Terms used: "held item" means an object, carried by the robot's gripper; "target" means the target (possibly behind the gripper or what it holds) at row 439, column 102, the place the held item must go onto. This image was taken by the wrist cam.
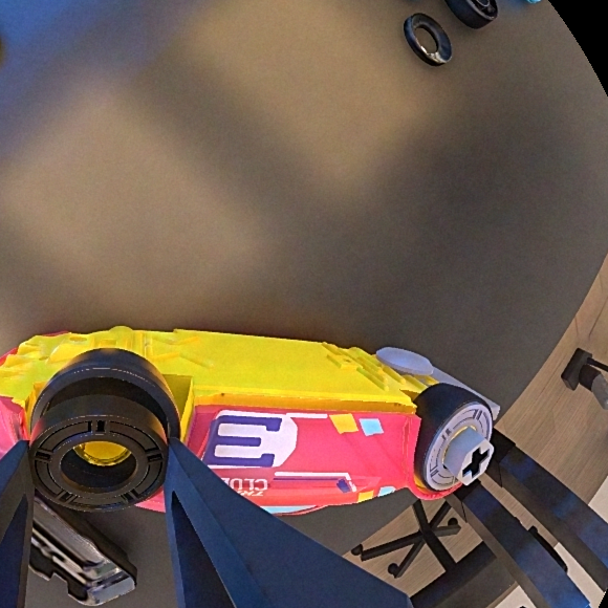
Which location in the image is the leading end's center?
(98, 447)
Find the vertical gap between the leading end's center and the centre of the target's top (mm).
8.4 mm
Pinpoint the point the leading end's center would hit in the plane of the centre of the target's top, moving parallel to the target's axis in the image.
(101, 433)
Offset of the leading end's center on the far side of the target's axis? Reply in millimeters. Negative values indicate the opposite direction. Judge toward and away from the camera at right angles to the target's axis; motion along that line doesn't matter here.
-1.9
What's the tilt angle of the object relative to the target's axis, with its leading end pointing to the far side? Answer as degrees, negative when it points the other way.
-12.0
